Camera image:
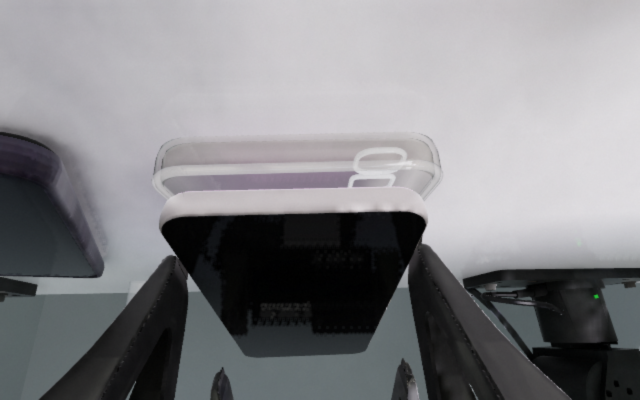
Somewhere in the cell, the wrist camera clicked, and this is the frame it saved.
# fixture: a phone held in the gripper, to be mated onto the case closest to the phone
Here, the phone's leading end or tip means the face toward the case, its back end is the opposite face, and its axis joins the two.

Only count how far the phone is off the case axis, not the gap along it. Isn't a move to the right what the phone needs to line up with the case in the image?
Yes

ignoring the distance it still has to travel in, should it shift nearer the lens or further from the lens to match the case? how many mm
nearer the lens, 3.9 mm

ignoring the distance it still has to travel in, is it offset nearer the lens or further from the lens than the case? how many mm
further from the lens, 3.9 mm

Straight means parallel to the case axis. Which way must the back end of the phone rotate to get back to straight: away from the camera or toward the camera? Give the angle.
Away from the camera, 16.5°
